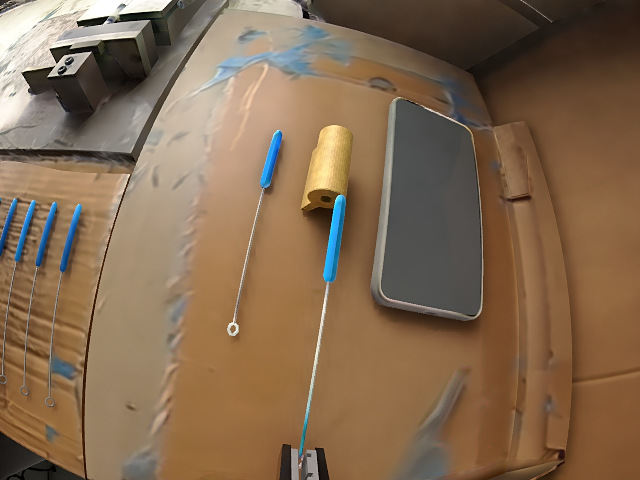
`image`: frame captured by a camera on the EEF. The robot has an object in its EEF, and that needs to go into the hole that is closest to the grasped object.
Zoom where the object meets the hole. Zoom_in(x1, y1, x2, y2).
zoom_in(310, 170, 410, 270)
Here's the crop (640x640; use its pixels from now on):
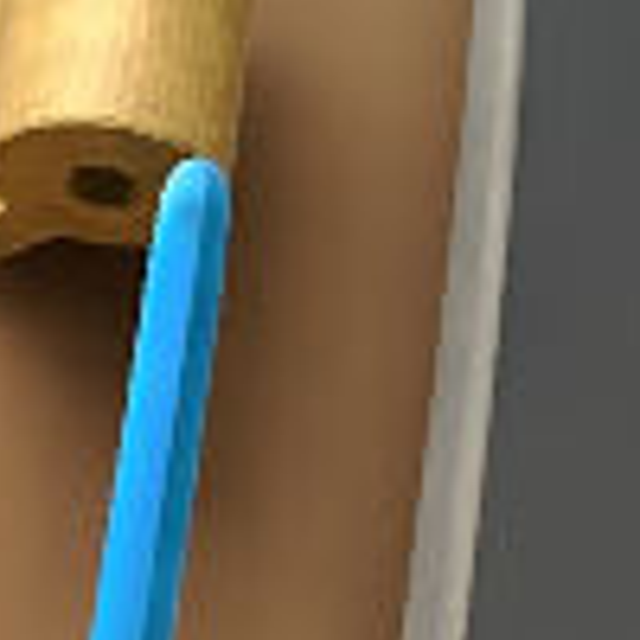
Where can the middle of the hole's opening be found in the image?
(104, 187)
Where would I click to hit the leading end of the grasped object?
(201, 166)
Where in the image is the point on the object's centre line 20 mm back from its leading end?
(168, 393)
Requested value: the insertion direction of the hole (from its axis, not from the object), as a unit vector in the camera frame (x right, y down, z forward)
[0.15, -0.92, 0.35]
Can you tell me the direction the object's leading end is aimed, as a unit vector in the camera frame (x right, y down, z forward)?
[0.16, -0.91, 0.38]
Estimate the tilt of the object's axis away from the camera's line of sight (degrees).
58.3
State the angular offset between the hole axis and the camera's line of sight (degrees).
61.3
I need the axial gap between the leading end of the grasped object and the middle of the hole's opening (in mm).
1
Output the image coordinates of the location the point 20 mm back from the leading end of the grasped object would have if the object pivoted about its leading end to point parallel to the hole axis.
(168, 396)
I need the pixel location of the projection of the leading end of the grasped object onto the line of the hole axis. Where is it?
(101, 201)
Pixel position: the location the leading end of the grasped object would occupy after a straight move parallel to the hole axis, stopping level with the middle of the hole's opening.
(203, 152)
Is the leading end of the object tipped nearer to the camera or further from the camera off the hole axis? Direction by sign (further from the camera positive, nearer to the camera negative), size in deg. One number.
1.9
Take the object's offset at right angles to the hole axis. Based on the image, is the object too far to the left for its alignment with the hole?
No
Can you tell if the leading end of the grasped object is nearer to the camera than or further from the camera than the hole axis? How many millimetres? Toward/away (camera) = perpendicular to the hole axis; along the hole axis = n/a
8 mm nearer
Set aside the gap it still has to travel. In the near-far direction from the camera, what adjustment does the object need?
Move it farther from the camera.
